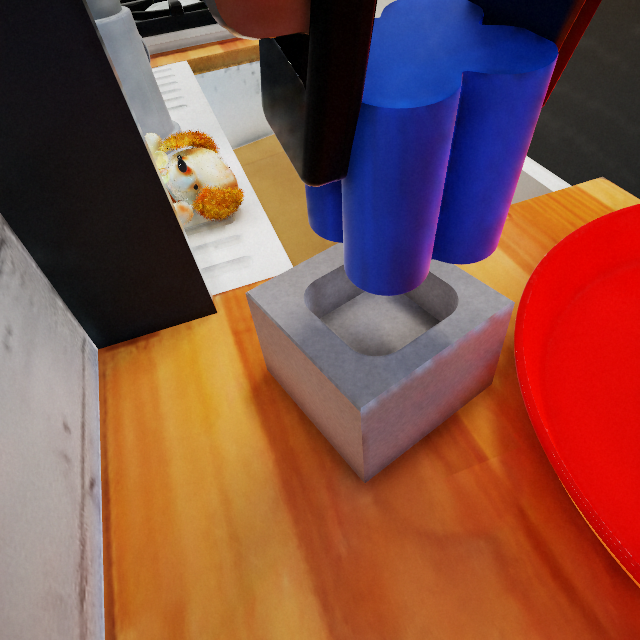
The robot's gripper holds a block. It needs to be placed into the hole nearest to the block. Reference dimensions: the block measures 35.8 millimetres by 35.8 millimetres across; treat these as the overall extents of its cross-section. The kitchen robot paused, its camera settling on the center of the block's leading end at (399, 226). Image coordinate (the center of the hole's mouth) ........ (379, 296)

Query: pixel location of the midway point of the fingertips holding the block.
(402, 121)

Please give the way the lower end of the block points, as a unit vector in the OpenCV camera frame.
[0.06, 0.62, 0.78]

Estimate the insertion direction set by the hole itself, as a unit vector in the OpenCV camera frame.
[0.10, 0.69, 0.72]

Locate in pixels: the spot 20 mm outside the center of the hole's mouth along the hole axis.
(378, 239)

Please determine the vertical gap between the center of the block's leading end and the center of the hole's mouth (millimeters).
29.8

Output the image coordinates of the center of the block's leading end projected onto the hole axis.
(378, 206)

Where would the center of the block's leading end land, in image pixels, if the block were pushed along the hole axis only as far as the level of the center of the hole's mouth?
(396, 317)

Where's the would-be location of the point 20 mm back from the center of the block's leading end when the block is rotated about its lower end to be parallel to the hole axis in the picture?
(402, 142)

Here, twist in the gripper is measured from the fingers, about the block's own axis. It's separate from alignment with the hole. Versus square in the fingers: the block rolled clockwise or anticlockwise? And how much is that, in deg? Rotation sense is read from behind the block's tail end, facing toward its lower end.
0 degrees

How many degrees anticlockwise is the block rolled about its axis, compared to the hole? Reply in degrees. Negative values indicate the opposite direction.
-10

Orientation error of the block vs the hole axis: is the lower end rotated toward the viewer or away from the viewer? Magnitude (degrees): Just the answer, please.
5 degrees away

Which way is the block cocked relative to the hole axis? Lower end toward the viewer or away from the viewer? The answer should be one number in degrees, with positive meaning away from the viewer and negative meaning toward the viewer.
5

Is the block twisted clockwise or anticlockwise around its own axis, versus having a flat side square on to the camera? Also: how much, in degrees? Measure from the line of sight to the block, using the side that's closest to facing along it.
36 degrees anticlockwise

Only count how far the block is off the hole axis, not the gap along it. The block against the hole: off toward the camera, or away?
toward the camera

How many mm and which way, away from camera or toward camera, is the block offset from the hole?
8.2 mm toward the camera.

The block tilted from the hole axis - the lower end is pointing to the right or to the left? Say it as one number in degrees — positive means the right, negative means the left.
-3

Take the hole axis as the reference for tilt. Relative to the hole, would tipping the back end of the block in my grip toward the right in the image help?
No
